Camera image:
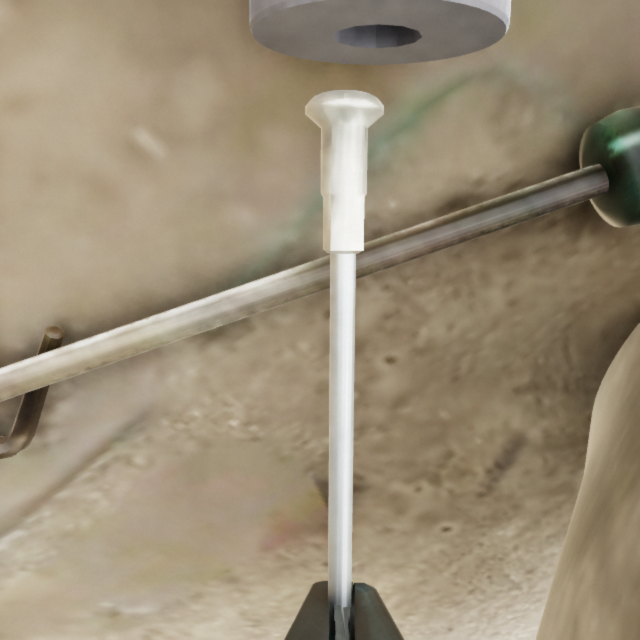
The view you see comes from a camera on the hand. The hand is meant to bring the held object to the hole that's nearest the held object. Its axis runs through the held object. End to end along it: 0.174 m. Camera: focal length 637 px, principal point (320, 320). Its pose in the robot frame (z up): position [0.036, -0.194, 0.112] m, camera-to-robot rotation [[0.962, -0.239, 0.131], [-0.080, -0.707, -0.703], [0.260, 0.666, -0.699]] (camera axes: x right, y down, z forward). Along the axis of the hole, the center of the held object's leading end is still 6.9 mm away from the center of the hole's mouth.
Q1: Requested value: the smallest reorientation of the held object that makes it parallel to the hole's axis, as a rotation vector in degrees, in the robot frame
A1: [1, 0, 0]

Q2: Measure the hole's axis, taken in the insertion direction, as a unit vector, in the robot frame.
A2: [0.22, 0.82, -0.53]

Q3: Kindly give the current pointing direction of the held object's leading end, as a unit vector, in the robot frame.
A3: [0.22, 0.81, -0.54]

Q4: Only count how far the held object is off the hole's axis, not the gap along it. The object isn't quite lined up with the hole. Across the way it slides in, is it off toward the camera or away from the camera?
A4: toward

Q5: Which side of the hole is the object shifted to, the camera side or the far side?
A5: The camera side, 3.3 mm.

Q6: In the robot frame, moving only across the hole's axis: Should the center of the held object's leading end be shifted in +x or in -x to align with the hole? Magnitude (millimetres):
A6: +x, 4.2 mm

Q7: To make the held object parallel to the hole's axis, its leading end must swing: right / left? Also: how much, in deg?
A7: Right, 0.5°

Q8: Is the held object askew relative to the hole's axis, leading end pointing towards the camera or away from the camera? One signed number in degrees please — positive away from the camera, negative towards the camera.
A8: 0.8

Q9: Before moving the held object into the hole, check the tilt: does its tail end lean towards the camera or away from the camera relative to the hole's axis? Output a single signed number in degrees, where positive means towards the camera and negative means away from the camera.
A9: 0.8

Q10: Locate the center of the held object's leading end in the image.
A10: (344, 92)

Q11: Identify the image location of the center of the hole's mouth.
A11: (377, 37)

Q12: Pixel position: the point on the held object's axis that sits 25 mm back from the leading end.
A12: (342, 305)

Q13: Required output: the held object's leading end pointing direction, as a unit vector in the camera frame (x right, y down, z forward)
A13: [0.00, -0.99, -0.16]

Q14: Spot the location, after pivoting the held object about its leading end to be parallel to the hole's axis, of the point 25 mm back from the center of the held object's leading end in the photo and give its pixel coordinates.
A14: (340, 304)

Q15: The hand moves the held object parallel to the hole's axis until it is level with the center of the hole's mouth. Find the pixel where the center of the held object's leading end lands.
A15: (345, 29)
